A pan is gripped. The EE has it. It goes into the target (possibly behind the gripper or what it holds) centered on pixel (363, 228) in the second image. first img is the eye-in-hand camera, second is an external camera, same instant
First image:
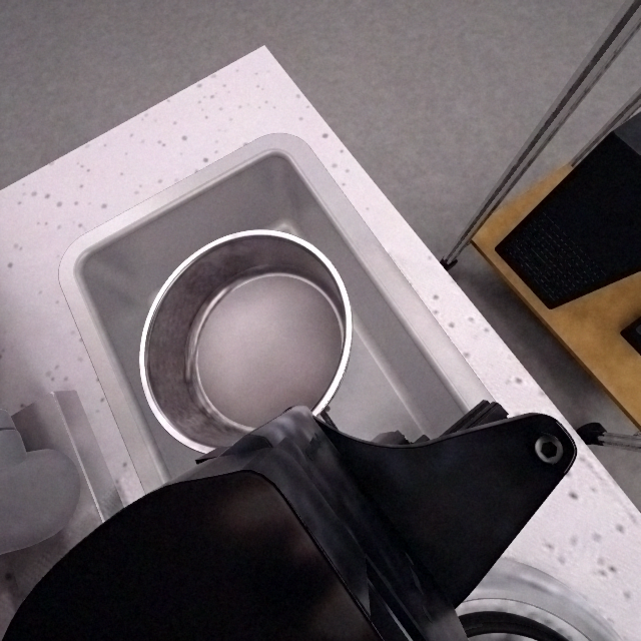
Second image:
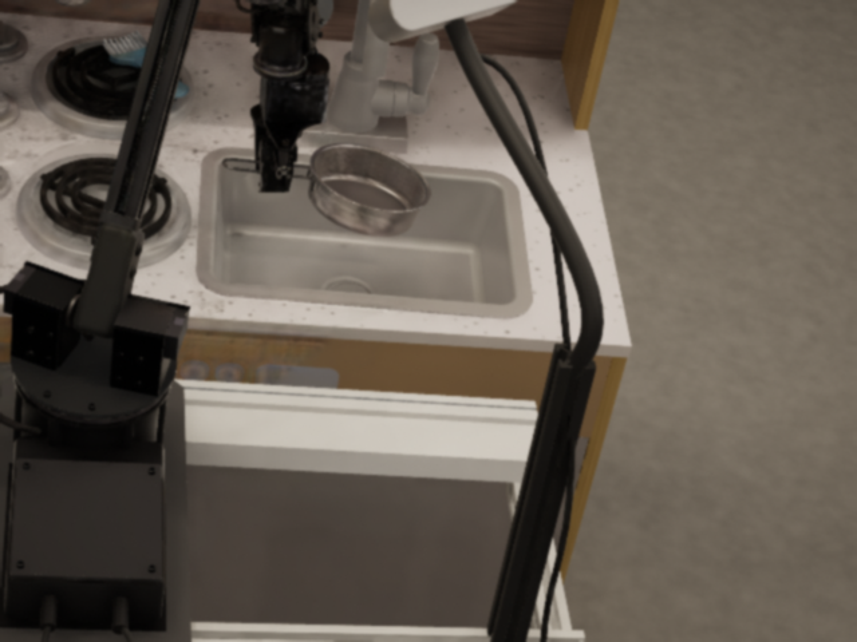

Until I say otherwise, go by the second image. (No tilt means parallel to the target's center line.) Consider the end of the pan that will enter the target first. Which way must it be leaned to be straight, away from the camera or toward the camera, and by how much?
Away from the camera, 8.7°

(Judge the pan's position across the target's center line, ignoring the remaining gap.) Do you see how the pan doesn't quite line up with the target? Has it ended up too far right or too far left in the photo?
It's ended up too far left.

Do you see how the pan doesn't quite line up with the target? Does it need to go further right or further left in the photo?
It needs to go further right.

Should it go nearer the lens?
No

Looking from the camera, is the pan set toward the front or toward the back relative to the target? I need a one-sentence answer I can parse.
It is set toward the front.

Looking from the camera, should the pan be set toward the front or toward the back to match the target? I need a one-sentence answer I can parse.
It should be set toward the back.

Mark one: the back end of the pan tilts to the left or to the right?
right

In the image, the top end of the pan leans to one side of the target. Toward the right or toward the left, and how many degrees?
Toward the right, 8.0°

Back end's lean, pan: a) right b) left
a
